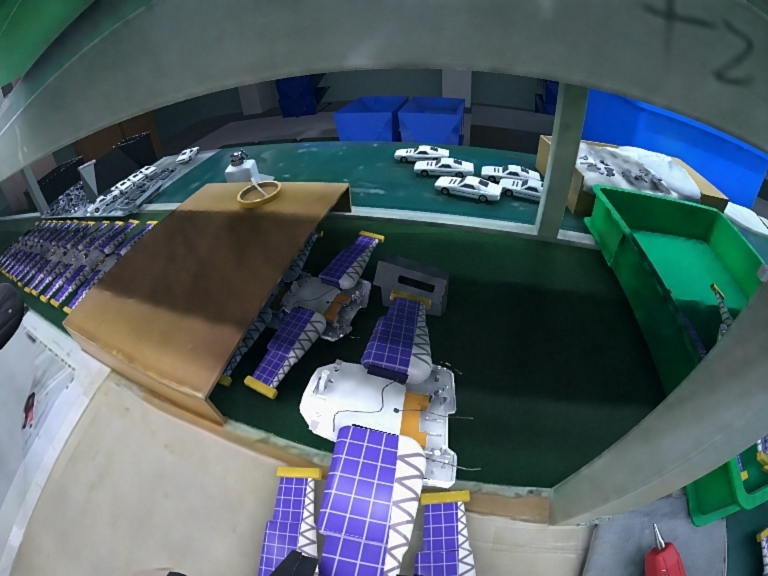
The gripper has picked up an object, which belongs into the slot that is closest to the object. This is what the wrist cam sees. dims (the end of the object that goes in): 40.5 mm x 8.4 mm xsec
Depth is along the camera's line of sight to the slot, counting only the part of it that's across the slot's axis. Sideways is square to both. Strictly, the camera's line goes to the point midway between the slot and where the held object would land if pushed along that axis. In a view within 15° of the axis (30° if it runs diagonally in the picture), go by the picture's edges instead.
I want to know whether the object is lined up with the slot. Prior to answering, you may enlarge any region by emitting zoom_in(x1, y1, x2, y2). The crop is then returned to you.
zoom_in(320, 240, 470, 390)
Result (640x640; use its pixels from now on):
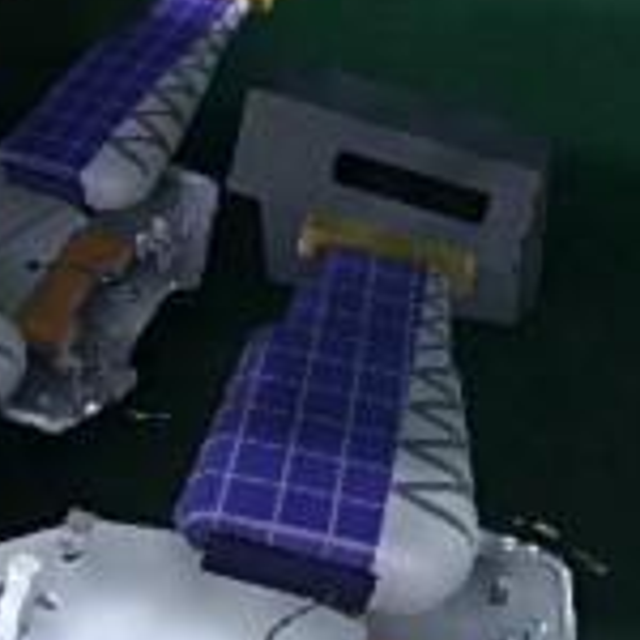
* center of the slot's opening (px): (410, 188)
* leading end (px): (388, 244)
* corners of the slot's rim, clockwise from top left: (337, 148), (492, 194), (482, 227), (329, 181)
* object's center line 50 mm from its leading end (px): (370, 356)
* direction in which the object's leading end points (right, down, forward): [0.14, -0.44, 0.89]
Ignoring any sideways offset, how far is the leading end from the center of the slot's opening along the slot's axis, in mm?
Unclear from this far: roughly 14 to 52 mm. A closer look would help.
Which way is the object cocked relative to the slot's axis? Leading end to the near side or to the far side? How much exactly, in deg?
near side, 2 deg
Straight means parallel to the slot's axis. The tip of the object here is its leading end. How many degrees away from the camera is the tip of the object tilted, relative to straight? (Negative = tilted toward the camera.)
-2°
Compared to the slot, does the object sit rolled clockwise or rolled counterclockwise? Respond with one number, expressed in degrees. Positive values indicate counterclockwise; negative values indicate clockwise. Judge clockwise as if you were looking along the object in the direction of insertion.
-1
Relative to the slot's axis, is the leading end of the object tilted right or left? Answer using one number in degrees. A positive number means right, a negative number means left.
-7
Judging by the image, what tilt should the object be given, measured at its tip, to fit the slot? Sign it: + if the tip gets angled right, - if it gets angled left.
7°
